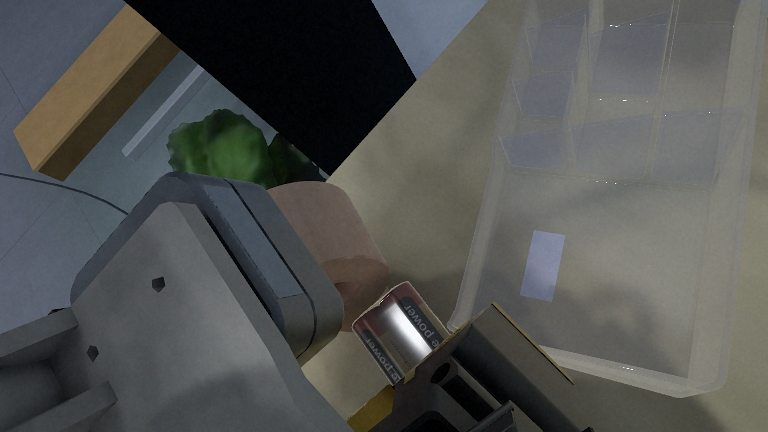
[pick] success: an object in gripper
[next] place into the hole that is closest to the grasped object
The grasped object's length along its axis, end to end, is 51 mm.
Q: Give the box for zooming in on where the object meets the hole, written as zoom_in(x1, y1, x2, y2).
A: zoom_in(210, 142, 500, 432)
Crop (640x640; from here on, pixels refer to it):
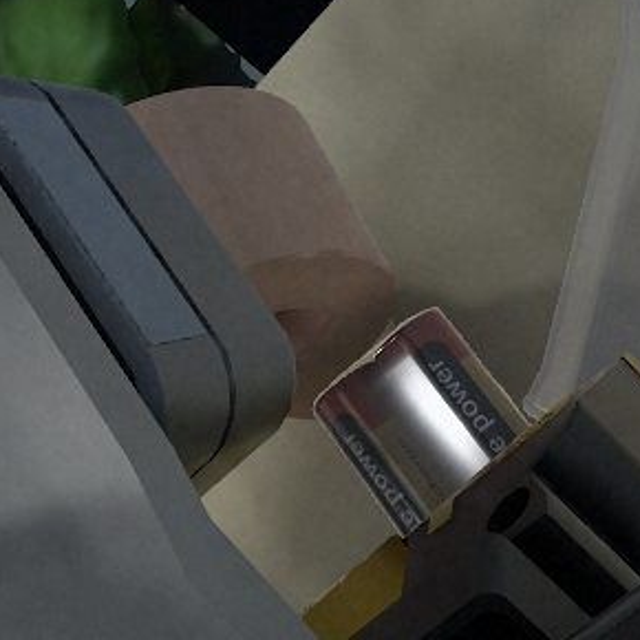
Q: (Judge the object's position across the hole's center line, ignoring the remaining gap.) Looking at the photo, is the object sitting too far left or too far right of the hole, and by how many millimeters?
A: Too far right, 21.1 mm
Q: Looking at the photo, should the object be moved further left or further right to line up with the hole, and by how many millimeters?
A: Further left, 21.1 mm
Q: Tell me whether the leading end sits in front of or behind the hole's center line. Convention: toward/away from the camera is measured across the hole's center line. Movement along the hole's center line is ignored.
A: behind
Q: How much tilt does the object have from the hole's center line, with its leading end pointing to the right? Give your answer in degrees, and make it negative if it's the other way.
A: -9
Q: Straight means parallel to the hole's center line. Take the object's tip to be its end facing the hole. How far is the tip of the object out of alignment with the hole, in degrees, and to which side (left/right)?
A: 9 degrees, left
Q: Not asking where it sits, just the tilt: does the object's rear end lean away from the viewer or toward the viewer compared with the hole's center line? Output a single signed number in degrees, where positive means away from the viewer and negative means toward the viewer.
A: 11
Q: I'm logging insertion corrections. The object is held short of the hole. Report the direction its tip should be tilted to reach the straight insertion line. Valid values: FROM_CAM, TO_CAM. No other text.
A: FROM_CAM
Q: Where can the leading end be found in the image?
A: [370, 351]
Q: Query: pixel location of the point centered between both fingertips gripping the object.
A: [489, 496]
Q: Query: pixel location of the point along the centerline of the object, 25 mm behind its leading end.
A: [460, 471]
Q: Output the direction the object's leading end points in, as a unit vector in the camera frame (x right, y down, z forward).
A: [-0.60, -0.75, 0.29]
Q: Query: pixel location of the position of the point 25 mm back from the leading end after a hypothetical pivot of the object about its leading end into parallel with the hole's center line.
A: [439, 480]
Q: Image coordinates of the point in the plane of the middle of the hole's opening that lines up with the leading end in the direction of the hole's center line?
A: [359, 329]
